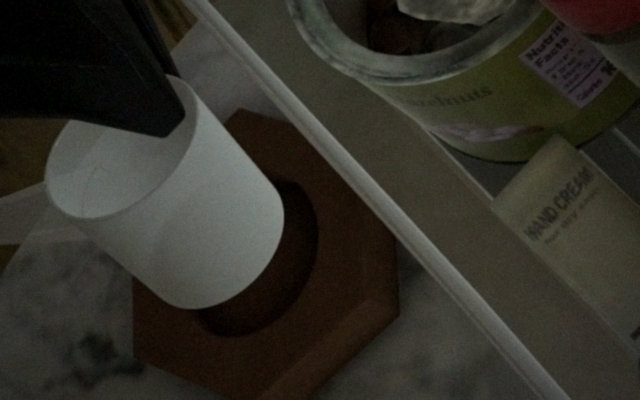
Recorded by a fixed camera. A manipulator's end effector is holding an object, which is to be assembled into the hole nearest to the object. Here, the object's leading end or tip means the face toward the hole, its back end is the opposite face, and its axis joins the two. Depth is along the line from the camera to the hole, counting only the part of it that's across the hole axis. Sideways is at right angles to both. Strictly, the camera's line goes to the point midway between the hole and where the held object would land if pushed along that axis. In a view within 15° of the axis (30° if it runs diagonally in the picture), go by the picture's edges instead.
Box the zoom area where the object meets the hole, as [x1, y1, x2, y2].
[30, 10, 420, 400]
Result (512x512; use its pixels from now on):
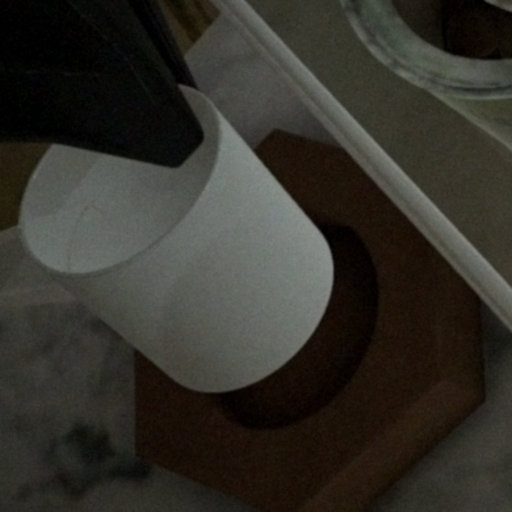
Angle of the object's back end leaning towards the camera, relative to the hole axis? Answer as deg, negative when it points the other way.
-6
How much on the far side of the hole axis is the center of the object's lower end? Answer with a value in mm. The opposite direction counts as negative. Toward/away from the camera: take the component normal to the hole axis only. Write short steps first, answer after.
Leading end at [246, 305], hole at [279, 317]
Gap along the axis ≈ 11.5 mm
Pushed straight in, it lands at [277, 321]
Its miss has a component of 0.2 px farther from the camera
Scale that way ≈ 3.66 px/mm
Offset = 0.2 / 3.66 = 0.1 mm
Answer: 0.1
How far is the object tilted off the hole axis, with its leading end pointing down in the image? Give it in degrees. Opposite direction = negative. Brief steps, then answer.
Leading end at [246, 305]
30 mm back along its center line: [168, 228]
If it were straight, that would be at [161, 261]
The difference has a component of 32.5 px up in the image
At about 5.0 px/mm, that's 32.5 / 5.0 = 6.5 mm
Its back end leans asin(6.5 / 30) = 13° that way, so its leading end points down in the image
Answer: 13
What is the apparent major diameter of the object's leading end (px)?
207
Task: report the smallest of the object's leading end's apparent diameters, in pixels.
141
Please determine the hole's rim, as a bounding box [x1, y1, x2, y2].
[184, 208, 378, 429]
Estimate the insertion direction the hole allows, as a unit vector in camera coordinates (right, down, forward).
[0.53, 0.31, 0.79]
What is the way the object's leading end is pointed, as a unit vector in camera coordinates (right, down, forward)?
[0.49, 0.53, 0.70]
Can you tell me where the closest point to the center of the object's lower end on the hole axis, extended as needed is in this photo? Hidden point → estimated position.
[248, 301]
